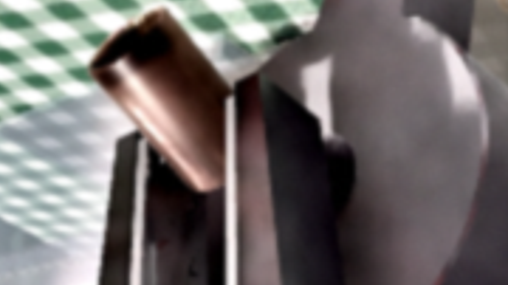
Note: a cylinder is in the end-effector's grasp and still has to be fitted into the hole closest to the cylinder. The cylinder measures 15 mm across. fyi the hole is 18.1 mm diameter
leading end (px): (229, 160)
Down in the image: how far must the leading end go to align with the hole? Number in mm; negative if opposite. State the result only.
-2.9
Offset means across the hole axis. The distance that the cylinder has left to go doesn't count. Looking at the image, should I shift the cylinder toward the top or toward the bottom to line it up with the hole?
Shift it toward the top of the image.
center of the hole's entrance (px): (310, 184)
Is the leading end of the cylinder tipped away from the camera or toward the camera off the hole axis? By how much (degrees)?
13° toward
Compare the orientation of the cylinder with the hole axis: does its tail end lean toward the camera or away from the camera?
away
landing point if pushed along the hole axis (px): (279, 188)
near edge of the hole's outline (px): (346, 204)
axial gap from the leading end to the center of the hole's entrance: 12.0 mm
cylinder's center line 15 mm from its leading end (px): (170, 91)
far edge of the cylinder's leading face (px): (210, 153)
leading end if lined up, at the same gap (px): (260, 156)
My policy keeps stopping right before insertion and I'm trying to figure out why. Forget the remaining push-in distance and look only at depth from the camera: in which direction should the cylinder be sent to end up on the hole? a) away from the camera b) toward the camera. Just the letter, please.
b
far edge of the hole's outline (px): (278, 167)
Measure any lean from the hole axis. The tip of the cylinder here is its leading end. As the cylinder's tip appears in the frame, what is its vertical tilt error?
Tip tilted down
